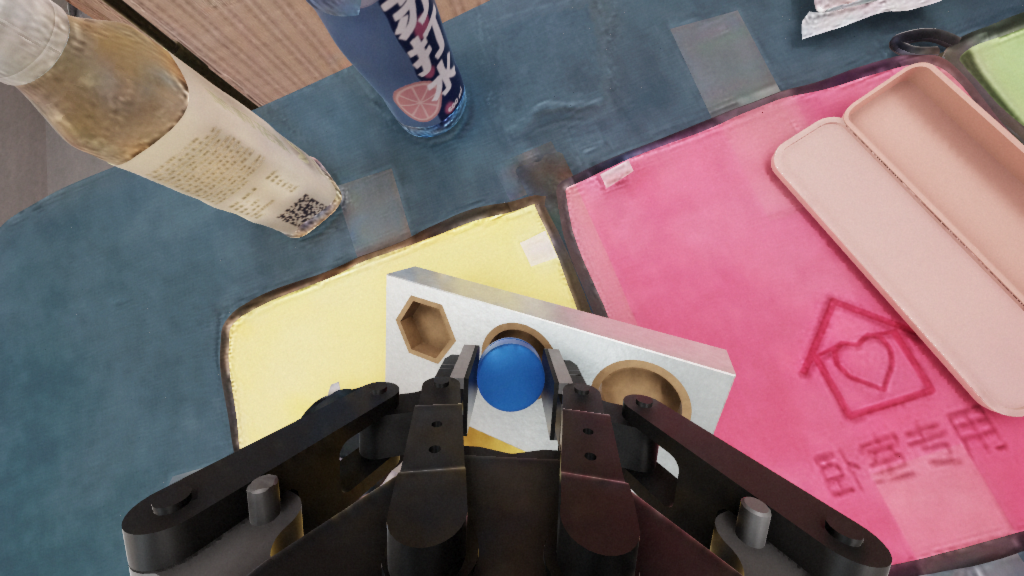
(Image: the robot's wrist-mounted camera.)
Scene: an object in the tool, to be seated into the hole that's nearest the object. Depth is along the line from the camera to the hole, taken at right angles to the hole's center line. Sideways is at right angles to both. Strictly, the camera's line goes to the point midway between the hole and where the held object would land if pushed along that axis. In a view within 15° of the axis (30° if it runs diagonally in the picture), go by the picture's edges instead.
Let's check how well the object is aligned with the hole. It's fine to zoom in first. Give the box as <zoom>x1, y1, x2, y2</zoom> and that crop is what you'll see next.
<zoom>460, 290, 580, 410</zoom>
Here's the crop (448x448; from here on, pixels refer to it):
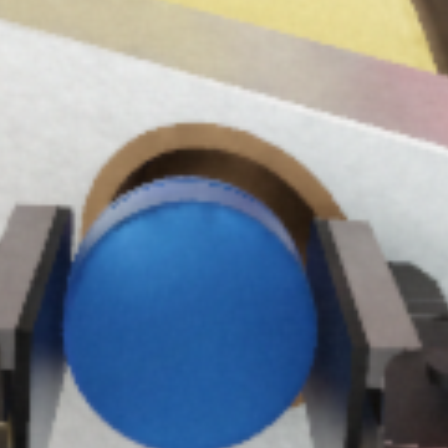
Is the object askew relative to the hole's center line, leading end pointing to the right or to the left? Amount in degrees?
9° left
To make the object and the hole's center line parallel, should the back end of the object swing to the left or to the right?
Left
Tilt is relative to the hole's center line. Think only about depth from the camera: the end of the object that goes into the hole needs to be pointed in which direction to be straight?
Toward the camera
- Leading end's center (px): (187, 294)
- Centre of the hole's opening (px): (217, 271)
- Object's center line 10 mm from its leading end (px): (187, 314)
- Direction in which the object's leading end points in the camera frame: [-0.01, 0.01, 1.00]
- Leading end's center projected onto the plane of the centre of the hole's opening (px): (213, 266)
